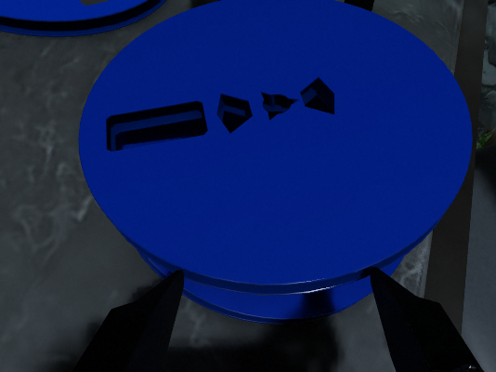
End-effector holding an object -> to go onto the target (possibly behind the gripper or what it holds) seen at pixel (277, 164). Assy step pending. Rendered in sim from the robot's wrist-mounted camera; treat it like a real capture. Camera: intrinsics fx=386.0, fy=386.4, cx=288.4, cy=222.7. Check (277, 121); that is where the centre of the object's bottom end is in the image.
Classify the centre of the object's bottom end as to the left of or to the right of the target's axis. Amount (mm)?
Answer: 8 mm left

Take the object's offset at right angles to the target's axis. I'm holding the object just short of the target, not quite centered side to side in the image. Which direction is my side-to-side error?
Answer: Leftward.

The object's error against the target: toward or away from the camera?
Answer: Toward

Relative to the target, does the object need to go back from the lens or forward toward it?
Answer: Back from the lens, 3 mm.

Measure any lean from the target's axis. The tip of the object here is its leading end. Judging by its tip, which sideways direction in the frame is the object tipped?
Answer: Right

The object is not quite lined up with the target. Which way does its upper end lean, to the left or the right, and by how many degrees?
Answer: To the left, 14°

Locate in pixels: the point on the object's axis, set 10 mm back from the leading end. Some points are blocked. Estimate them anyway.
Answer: (276, 106)

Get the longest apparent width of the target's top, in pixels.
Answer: 313

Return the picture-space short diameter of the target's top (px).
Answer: 257

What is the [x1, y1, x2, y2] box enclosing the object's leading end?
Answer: [90, 13, 462, 295]

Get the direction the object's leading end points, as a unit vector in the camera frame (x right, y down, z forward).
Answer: [0.00, 0.50, 0.87]

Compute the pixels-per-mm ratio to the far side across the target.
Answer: 1.4

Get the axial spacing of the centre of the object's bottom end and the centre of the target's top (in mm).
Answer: 37

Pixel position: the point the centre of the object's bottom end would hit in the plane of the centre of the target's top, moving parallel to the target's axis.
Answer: (263, 164)

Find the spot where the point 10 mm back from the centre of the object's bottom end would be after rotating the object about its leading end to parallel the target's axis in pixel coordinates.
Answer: (281, 107)
